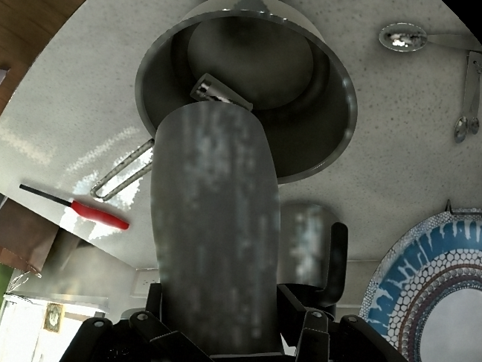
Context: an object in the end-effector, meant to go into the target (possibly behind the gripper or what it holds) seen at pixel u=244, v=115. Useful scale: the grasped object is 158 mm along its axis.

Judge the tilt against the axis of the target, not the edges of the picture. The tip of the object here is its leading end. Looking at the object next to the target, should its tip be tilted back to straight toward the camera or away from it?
Its tip should be tilted back away from the camera.
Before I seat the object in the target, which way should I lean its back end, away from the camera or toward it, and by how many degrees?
Toward the camera, by 8 degrees.
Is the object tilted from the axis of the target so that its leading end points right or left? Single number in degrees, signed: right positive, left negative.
-13
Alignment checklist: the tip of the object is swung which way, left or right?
left
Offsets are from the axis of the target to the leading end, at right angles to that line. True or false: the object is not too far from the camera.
False
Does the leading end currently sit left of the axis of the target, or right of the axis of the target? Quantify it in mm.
Left, 22.2 mm
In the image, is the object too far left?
Yes
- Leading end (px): (210, 136)
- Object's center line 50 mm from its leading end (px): (214, 194)
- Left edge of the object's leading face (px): (157, 137)
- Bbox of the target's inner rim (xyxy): [140, 16, 352, 182]
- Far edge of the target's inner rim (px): (228, 179)
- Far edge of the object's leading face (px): (205, 164)
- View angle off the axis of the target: 37°
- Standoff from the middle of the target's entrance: 20.1 mm
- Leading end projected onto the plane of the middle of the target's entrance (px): (213, 120)
